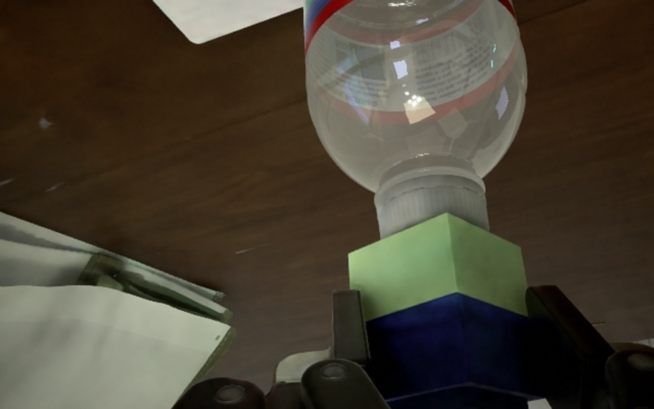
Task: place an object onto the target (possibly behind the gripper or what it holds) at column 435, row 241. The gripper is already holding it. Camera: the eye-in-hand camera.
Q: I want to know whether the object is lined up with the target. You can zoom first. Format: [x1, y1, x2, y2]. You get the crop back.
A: [280, 79, 610, 409]
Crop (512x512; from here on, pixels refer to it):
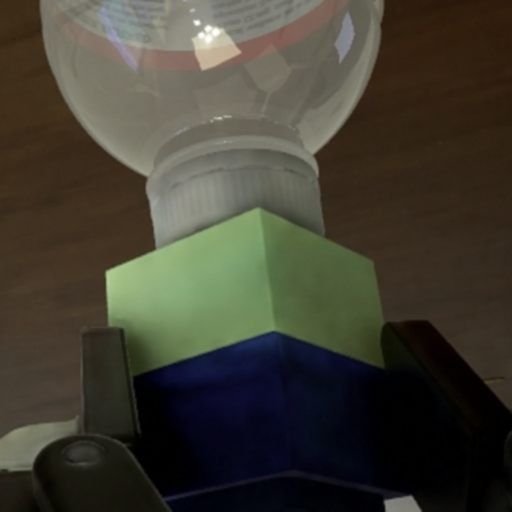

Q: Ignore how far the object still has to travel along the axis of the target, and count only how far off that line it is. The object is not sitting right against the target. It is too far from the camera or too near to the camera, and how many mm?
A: Too far from the camera, by 2 mm.

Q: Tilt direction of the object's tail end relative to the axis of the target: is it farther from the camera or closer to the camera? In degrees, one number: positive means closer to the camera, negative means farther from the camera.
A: -1

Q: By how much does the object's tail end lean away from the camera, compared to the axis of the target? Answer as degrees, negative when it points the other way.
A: 1

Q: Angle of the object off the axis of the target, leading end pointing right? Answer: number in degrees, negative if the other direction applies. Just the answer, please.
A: 1

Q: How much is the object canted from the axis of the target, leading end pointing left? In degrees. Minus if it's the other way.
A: -1

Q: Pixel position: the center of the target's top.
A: (241, 252)

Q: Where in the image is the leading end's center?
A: (239, 265)

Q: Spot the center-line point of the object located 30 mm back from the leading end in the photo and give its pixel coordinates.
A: (260, 445)

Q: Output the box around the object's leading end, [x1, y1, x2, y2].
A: [104, 205, 374, 312]

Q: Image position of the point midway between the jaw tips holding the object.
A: (248, 375)

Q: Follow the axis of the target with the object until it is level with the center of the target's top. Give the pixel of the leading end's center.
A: (238, 258)

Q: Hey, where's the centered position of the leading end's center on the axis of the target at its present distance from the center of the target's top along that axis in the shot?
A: (241, 259)

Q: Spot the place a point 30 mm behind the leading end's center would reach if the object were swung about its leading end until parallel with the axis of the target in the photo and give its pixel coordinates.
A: (262, 444)
